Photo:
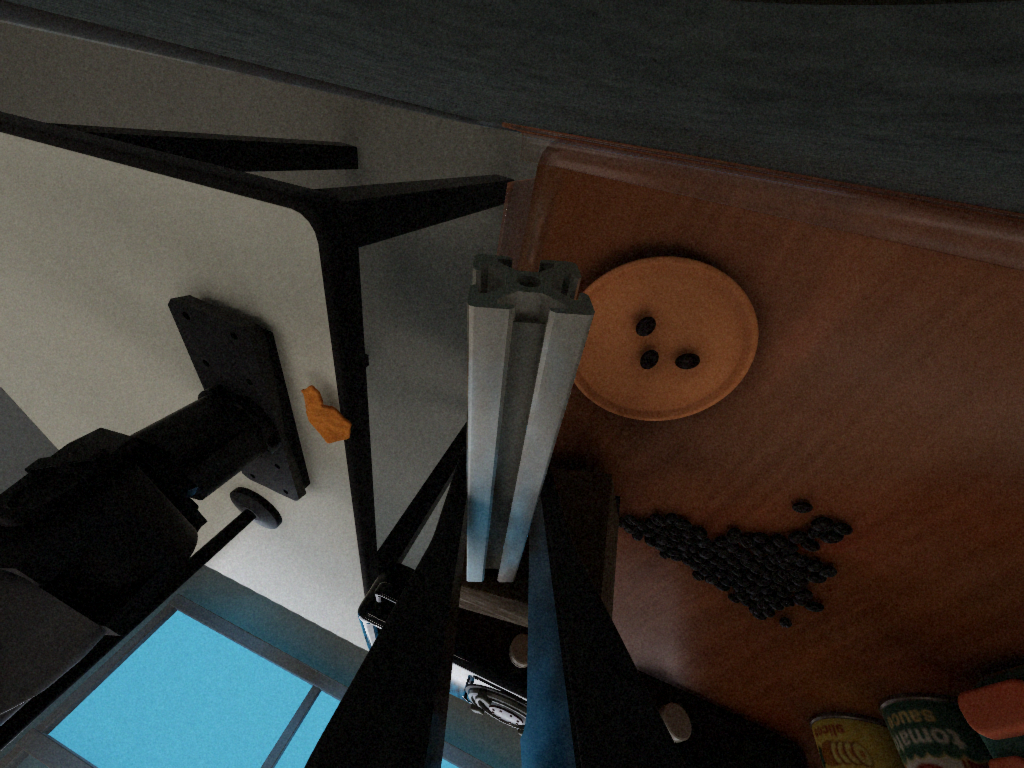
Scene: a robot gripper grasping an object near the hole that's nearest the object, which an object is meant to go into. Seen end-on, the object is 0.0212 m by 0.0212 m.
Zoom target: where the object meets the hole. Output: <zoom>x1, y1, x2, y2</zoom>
<zoom>340, 430, 600, 690</zoom>
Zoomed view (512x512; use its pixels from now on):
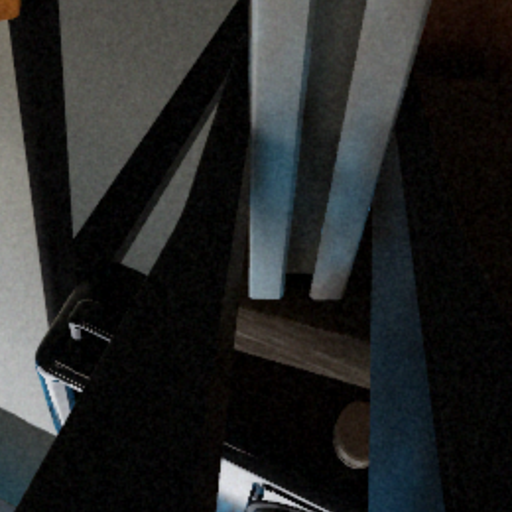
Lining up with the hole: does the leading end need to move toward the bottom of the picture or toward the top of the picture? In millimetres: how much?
4.2 mm up
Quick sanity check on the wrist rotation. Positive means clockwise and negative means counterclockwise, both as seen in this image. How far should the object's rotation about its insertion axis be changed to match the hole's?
17.6°
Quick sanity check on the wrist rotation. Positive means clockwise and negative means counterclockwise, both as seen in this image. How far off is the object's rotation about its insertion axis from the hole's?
-17.6°
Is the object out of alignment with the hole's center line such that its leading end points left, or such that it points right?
left
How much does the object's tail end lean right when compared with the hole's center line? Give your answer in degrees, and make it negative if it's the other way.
20.9
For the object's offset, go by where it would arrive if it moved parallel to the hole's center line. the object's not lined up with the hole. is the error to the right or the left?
to the left
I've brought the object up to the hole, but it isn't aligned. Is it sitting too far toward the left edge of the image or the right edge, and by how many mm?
The left edge, 2.0 mm
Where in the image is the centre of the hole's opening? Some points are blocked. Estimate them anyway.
(314, 239)
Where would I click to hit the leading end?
(297, 248)
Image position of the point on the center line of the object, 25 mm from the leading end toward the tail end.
(304, 201)
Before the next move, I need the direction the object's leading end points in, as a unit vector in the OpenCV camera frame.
[-0.09, 0.73, 0.68]
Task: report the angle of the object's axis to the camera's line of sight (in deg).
20.0
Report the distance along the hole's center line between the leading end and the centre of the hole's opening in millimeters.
6.0 mm
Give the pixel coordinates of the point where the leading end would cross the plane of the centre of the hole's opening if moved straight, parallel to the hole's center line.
(305, 258)
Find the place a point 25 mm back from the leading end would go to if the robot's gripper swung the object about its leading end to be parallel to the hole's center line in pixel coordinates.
(260, 198)
